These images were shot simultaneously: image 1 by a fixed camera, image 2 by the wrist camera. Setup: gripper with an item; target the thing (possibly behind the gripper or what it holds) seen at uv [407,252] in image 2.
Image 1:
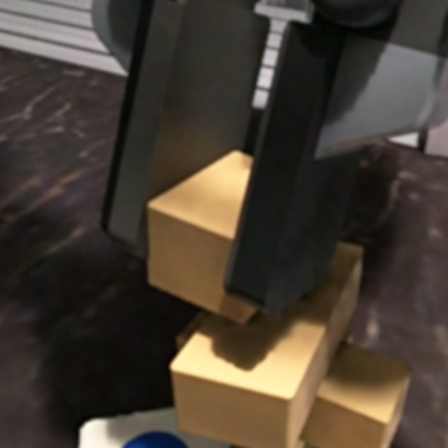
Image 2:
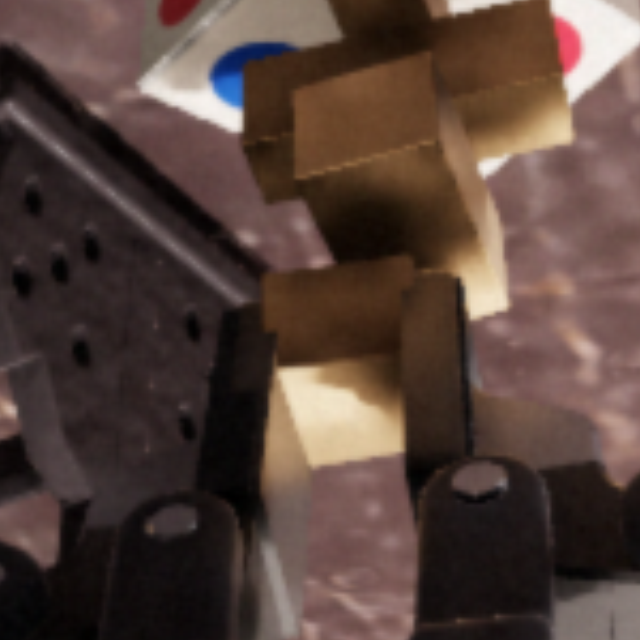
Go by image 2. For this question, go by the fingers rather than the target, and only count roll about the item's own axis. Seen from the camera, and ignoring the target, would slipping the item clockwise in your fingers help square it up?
Yes
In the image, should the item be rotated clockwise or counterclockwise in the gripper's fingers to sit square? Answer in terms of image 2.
clockwise
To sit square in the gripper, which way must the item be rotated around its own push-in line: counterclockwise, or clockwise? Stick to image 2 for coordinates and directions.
It must be rotated clockwise, by 3 degrees.
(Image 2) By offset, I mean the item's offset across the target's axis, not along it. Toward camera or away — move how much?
3.8 mm toward the camera.
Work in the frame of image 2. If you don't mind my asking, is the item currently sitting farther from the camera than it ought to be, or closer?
farther
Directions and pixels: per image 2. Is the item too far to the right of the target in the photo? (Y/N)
N
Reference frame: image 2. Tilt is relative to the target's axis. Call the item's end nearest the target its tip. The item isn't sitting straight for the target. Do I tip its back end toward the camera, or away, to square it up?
Away
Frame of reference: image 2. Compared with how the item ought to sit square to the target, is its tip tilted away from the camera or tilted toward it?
Away from the camera
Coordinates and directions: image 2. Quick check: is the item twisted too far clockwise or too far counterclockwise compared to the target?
clockwise
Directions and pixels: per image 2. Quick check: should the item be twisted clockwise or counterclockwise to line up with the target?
counterclockwise
